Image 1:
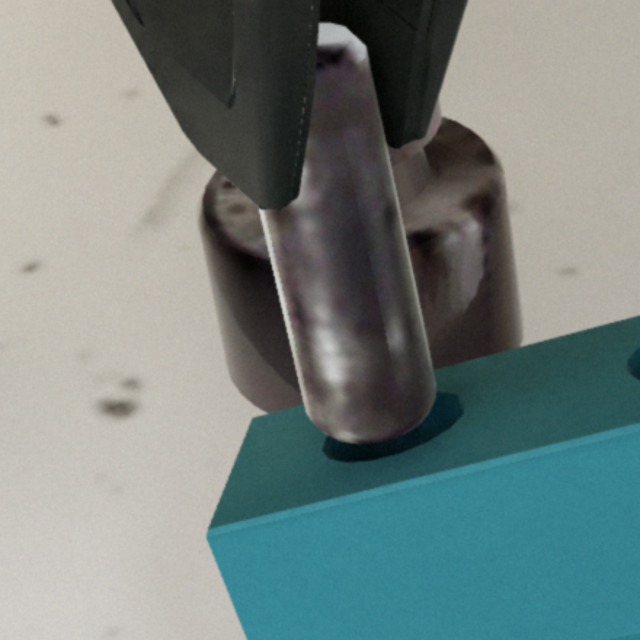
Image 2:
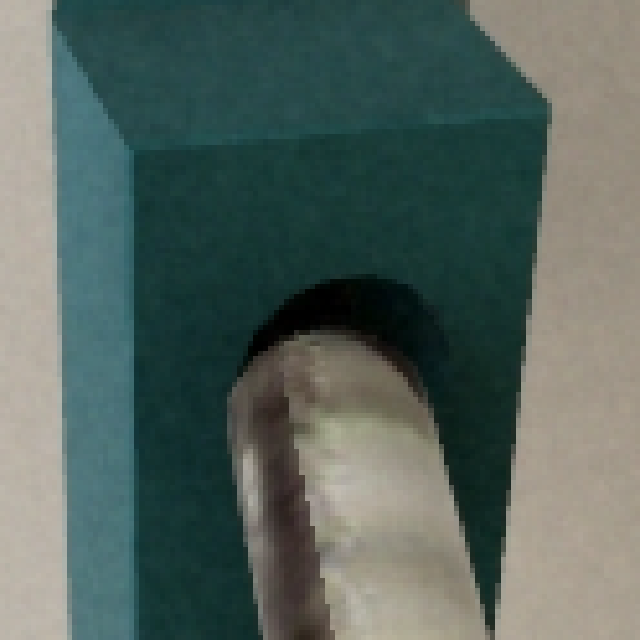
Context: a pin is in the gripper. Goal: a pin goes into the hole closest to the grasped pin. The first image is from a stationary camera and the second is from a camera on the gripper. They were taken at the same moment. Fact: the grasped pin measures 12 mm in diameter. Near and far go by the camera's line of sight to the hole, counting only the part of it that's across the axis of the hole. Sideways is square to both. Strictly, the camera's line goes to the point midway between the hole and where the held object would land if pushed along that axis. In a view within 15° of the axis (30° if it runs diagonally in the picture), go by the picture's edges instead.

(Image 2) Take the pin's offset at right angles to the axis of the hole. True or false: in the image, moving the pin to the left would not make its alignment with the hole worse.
False
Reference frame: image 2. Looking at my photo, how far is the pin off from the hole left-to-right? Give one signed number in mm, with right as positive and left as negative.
-1.7 mm
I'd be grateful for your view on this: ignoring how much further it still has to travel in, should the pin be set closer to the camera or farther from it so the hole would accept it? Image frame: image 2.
farther
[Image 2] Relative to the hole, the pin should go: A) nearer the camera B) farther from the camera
B
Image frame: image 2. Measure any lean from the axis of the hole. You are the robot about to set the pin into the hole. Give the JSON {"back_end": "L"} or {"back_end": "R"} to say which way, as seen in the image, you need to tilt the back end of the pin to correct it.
{"back_end": "R"}
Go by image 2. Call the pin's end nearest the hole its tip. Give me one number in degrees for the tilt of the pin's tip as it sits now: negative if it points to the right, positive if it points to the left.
-13°
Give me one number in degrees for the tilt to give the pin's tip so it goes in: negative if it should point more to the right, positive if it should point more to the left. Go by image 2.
+13°
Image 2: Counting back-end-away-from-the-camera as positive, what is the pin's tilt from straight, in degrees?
4 degrees
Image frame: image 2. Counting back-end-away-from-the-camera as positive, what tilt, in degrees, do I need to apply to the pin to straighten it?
-4 degrees
